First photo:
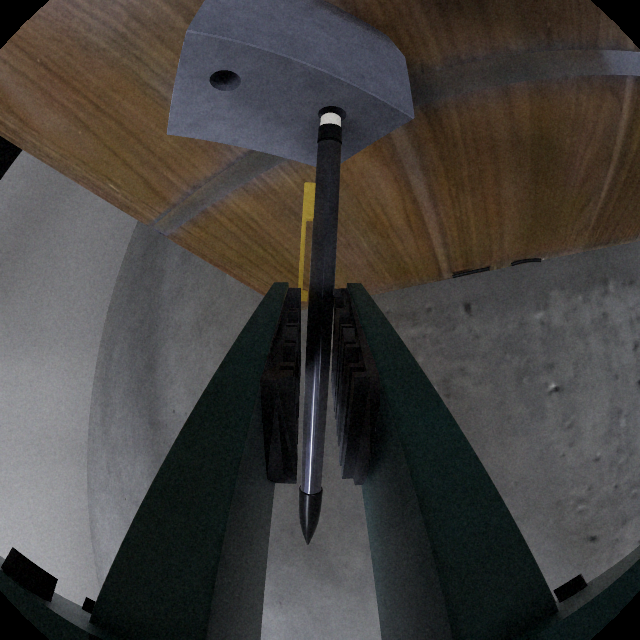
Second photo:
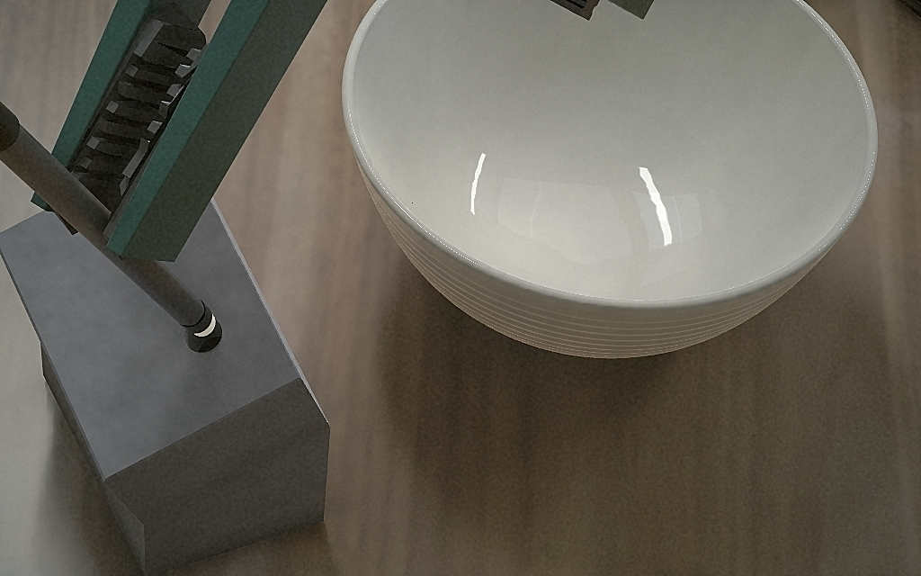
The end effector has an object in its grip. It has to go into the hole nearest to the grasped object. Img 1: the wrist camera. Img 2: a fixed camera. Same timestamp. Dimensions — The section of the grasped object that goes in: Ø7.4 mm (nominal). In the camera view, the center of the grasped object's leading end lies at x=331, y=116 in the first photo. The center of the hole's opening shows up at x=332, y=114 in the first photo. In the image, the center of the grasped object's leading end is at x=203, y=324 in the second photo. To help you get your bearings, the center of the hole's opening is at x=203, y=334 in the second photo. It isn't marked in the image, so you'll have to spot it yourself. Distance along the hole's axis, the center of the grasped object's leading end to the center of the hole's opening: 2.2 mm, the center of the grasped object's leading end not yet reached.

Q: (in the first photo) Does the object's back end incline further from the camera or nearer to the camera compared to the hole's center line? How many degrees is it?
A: further, 6 degrees
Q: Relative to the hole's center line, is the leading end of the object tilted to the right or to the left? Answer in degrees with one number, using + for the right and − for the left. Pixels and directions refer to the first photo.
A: +1
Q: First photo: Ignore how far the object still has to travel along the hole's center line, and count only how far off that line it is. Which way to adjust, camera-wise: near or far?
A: Far.
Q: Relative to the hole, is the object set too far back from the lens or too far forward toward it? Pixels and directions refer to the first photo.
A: Too far forward toward the lens, 1.6 mm.
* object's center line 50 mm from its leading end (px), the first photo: x=322, y=272
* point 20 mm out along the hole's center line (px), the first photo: x=330, y=165
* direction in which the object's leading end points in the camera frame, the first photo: [0.05, -0.99, -0.11]
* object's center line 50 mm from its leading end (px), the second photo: x=130, y=255
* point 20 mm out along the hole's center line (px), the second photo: x=181, y=301
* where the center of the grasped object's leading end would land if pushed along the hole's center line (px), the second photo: x=206, y=328
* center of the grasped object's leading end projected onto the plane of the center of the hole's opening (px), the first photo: x=331, y=111
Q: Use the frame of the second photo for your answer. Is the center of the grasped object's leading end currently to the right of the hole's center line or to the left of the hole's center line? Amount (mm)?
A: right, 0.6 mm
